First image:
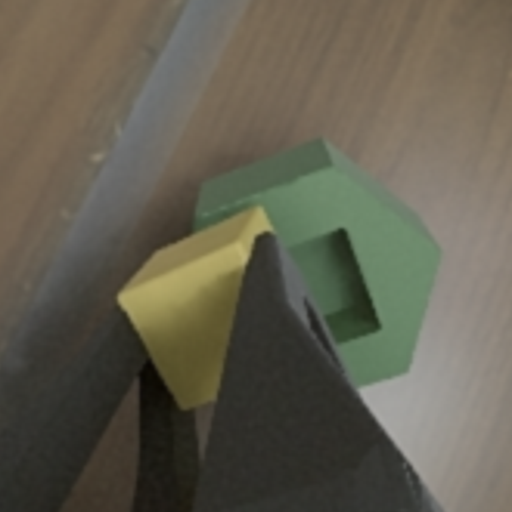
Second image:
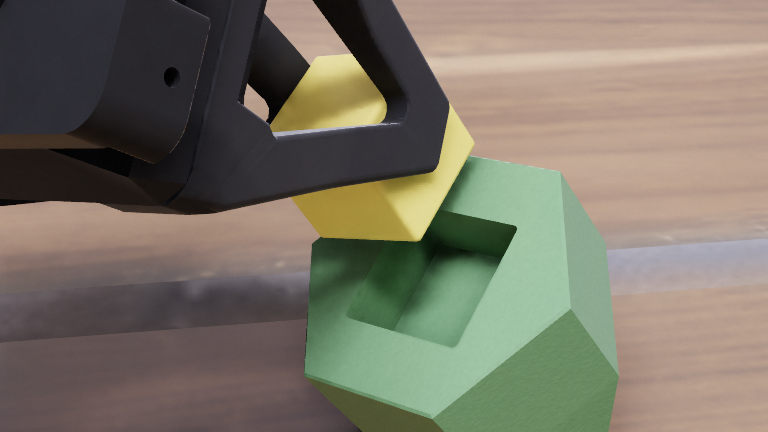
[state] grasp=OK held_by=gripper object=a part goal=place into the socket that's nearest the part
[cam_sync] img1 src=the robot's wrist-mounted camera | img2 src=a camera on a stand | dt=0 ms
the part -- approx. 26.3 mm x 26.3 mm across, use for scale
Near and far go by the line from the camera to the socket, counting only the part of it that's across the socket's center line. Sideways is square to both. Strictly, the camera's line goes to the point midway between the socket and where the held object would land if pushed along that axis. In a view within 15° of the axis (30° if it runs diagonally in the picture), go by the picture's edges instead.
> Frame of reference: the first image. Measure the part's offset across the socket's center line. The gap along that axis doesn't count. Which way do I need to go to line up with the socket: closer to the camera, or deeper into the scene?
Deeper into the scene.
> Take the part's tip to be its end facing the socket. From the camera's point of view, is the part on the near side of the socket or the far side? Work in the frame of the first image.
The near side.
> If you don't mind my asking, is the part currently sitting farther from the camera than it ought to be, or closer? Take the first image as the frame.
closer
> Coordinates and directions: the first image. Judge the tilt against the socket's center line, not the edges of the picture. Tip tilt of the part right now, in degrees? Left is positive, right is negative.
-9°
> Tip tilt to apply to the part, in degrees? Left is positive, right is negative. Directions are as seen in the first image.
+9°
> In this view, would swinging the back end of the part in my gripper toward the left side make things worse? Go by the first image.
Yes
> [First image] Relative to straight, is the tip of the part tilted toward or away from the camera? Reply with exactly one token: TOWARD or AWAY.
AWAY
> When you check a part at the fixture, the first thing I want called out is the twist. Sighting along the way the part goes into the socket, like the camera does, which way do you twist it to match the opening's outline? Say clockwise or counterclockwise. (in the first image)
clockwise
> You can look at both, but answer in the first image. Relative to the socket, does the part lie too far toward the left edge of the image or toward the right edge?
It lies too far toward the left edge.
